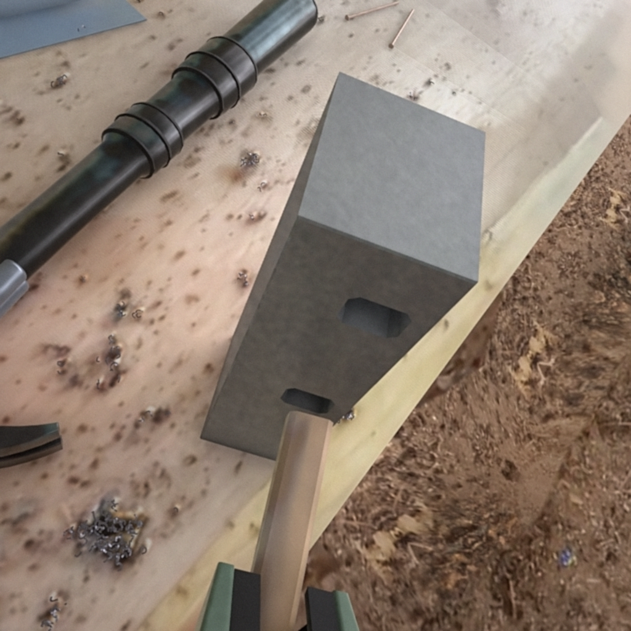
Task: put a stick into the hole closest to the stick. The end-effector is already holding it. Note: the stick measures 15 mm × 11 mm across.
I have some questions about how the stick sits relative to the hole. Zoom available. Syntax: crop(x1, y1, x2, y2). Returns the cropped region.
crop(210, 360, 440, 590)
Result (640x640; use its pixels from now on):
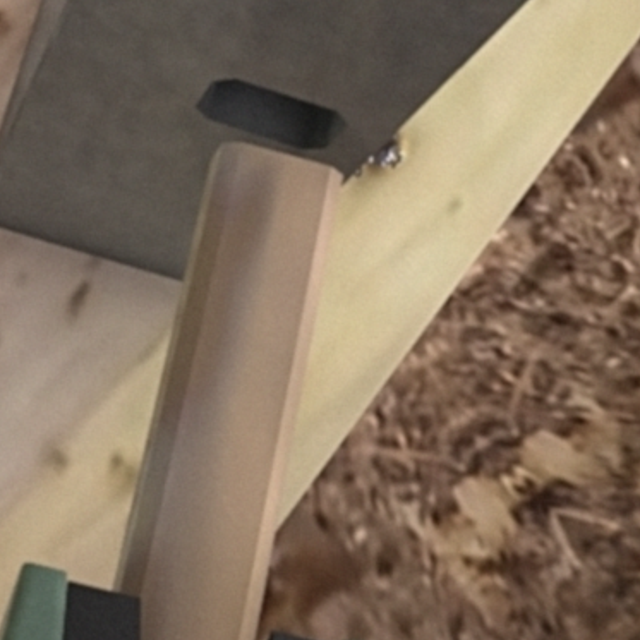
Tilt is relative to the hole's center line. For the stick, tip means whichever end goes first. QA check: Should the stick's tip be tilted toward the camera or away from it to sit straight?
The tip should be tilted 5.2° away from the camera.
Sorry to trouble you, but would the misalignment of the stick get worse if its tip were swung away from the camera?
No
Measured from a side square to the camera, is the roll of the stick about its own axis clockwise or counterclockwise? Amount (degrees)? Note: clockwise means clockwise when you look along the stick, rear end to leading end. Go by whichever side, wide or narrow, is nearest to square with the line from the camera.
Clockwise, 9.2°
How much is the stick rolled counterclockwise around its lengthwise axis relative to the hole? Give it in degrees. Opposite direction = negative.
3.3
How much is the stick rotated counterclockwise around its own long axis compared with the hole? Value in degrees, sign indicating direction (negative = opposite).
3.3
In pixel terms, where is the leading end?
[276, 167]
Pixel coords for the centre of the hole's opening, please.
[270, 115]
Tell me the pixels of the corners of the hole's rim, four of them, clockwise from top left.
[218, 72], [355, 116], [319, 155], [189, 113]
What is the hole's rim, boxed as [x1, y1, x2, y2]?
[189, 72, 355, 155]
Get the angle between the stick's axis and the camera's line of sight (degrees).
72.1°
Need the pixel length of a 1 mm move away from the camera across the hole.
3.4
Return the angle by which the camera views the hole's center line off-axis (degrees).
65.2°
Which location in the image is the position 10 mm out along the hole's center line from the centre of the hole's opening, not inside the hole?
[254, 190]
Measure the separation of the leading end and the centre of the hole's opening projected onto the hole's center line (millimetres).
6.4 mm
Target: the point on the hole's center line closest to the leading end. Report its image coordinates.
[260, 163]
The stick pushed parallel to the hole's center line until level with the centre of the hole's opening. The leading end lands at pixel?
[286, 119]
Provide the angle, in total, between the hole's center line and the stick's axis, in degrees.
5.2°
